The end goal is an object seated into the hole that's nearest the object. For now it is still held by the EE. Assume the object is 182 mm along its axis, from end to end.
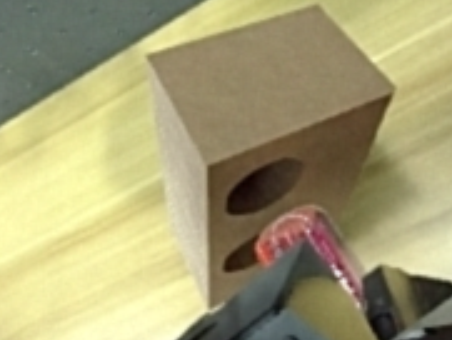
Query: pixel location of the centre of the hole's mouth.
(265, 187)
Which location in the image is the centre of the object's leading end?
(287, 225)
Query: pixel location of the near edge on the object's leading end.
(279, 213)
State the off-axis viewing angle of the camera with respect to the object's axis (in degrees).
70
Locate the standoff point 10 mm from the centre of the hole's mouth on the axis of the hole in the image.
(282, 215)
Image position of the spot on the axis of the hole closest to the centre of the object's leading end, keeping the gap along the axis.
(289, 226)
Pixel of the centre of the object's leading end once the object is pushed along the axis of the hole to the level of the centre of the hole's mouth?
(263, 186)
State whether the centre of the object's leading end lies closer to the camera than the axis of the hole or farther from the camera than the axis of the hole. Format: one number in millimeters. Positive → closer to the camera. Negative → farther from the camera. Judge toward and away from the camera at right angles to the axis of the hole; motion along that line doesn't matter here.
1.7
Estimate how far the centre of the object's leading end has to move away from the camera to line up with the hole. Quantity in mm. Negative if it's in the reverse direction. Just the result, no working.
1.7
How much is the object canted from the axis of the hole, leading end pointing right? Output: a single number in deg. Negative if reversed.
0
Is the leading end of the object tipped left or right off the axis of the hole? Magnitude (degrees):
0 deg
